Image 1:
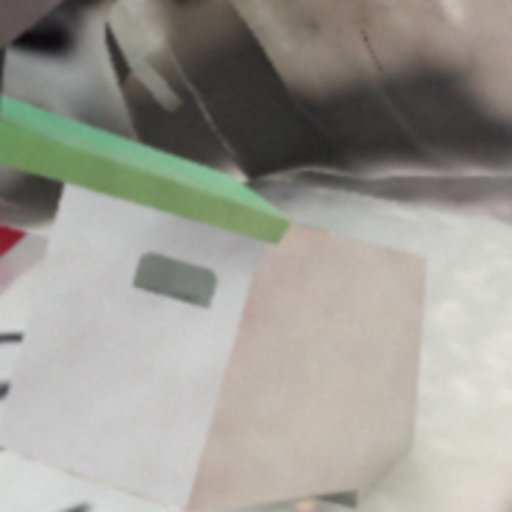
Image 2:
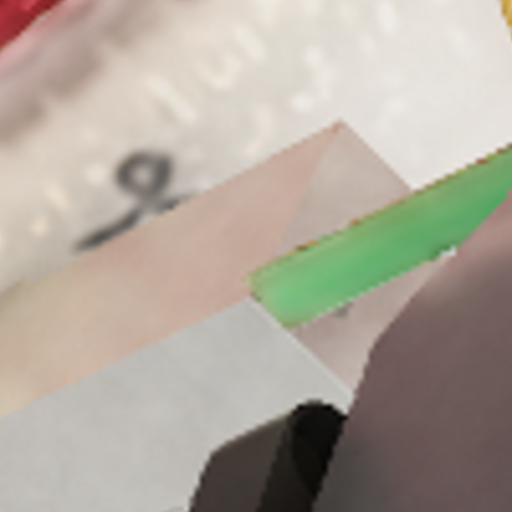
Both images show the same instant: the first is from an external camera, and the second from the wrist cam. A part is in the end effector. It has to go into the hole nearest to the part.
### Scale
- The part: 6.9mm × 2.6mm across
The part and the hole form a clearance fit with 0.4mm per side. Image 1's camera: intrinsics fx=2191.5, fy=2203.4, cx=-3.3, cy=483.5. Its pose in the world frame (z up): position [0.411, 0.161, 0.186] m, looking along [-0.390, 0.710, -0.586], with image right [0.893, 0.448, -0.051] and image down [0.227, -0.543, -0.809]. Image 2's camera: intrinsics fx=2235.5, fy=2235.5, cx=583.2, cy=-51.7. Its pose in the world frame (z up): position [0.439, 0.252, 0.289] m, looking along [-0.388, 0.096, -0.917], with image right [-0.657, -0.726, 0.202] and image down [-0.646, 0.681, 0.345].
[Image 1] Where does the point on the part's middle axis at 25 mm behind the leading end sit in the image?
(166, 182)
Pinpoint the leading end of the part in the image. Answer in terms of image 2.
(262, 300)
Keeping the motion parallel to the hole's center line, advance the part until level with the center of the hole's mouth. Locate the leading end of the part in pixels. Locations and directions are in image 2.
(255, 304)
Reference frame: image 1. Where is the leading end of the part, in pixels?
(258, 212)
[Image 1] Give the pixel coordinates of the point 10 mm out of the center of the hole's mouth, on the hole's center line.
(136, 273)
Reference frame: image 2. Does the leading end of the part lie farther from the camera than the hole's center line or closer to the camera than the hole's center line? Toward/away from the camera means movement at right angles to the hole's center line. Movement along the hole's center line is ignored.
Closer
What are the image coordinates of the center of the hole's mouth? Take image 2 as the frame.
(323, 288)
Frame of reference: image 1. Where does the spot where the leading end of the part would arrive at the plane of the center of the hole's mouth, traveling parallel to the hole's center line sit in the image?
(262, 213)
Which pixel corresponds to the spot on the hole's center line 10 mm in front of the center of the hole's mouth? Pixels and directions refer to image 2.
(389, 257)
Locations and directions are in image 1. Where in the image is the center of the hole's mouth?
(175, 279)
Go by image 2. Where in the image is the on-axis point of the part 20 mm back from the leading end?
(395, 236)
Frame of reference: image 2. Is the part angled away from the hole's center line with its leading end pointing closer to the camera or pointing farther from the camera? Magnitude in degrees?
1° farther
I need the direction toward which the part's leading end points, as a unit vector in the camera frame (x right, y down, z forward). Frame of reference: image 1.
[0.39, -0.02, 0.92]
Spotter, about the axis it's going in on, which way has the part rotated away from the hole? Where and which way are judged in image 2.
Clockwise
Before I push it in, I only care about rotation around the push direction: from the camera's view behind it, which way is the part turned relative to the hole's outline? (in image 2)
Clockwise
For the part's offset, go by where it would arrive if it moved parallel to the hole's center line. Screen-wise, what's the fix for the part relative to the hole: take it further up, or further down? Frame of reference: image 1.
Take it further down on the screen.
